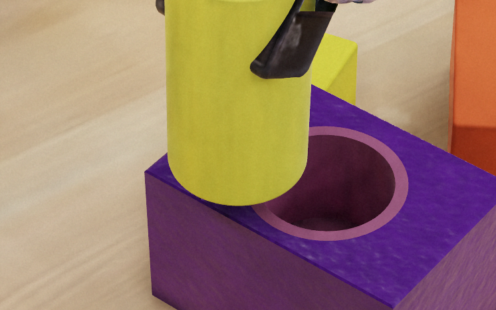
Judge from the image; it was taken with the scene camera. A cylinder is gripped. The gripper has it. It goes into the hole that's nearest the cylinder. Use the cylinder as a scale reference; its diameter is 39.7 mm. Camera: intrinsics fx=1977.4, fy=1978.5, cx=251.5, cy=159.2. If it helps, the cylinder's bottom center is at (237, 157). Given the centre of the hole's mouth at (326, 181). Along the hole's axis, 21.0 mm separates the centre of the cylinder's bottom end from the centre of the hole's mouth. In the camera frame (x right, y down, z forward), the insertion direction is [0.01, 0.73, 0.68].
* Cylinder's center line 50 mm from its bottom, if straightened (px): (234, 20)
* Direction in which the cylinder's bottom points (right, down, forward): [-0.02, 0.70, 0.71]
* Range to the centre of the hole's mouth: 58.4 cm
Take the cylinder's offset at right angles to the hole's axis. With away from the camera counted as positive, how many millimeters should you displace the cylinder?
11.9 mm
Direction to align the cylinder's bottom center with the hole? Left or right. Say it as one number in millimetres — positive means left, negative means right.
-25.7
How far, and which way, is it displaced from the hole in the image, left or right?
25.7 mm left
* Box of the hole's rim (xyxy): [257, 135, 395, 231]
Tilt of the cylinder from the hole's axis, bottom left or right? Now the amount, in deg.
Left, 1°
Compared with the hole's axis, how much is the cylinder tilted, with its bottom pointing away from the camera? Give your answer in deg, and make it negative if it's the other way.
2
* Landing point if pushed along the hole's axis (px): (238, 209)
